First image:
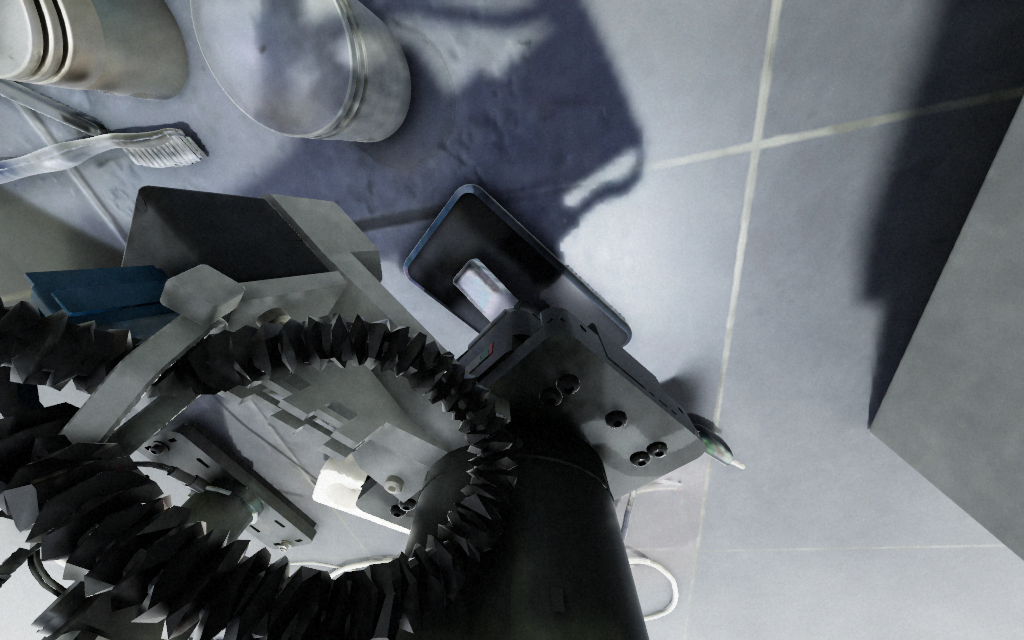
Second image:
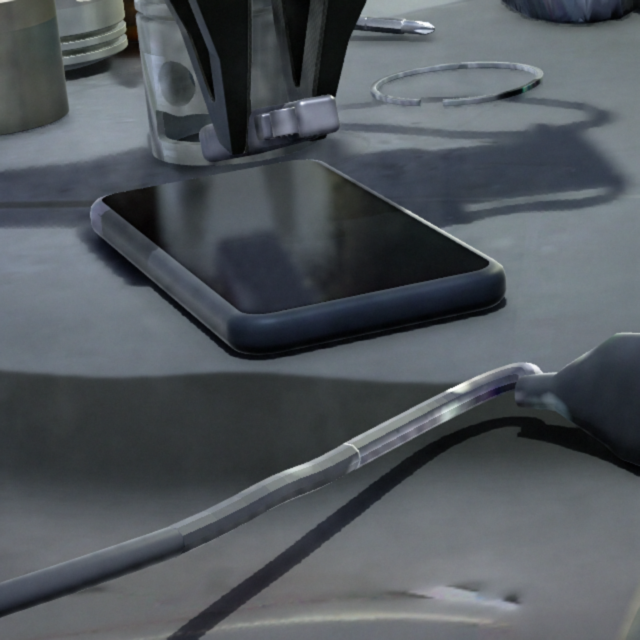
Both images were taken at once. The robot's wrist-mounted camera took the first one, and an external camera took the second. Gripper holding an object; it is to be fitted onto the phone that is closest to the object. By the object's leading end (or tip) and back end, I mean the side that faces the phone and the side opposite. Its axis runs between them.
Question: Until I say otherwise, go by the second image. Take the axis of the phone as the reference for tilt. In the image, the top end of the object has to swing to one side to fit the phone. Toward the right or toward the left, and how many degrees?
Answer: Toward the right, 5°
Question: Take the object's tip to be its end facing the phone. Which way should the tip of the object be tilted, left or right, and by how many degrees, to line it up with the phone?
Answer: Left, 5 degrees
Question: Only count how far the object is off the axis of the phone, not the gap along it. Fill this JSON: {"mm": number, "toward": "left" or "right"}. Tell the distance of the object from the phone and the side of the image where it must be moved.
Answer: {"mm": 0.9, "toward": "right"}
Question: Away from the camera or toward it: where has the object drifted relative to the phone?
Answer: Away from it
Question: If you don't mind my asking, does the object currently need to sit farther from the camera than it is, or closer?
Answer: closer
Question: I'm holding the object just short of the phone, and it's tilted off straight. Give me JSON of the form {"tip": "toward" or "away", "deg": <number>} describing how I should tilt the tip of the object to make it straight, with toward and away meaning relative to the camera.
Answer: {"tip": "away", "deg": 15}
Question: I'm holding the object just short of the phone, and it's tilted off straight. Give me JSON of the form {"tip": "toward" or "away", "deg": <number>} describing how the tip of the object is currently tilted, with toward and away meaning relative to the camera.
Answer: {"tip": "toward", "deg": 15}
